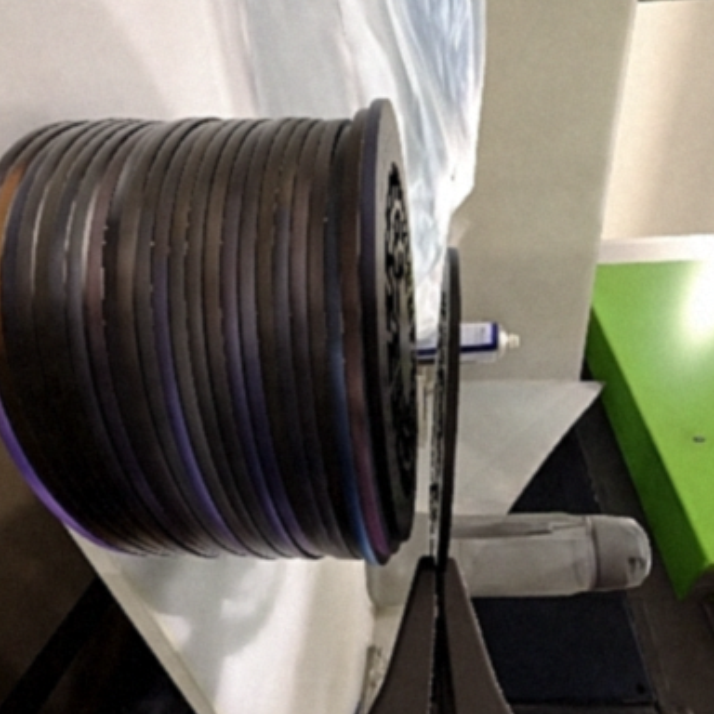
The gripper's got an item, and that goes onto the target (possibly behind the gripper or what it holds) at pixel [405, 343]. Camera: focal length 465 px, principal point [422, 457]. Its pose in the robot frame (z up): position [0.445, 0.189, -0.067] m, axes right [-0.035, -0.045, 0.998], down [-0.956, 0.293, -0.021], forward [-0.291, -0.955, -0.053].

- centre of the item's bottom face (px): [436, 430]
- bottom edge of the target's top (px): [411, 533]
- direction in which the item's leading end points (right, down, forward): [-1.00, -0.05, -0.01]
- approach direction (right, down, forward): [-1.00, 0.02, 0.05]
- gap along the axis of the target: 6.9 mm
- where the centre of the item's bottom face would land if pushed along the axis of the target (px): [413, 430]
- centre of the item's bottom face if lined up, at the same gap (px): [432, 342]

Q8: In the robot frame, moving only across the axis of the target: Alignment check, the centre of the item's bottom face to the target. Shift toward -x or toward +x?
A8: +x

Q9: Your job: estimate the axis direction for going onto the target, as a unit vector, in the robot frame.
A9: [0.00, 0.00, -1.00]

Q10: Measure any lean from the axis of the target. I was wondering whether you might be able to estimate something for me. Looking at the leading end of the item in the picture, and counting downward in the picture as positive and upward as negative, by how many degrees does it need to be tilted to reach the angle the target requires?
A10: +4°

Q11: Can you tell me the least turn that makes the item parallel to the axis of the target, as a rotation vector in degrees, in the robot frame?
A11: [-2, 5, 0]

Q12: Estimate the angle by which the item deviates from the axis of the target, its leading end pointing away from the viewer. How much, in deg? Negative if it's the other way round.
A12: -3

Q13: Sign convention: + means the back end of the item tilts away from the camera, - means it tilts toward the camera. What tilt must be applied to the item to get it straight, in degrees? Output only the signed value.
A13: -3

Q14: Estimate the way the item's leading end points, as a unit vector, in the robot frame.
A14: [0.08, 0.04, -1.00]

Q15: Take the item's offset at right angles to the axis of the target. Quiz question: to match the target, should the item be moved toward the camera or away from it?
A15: Toward it

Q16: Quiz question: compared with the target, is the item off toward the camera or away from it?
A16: Away from it
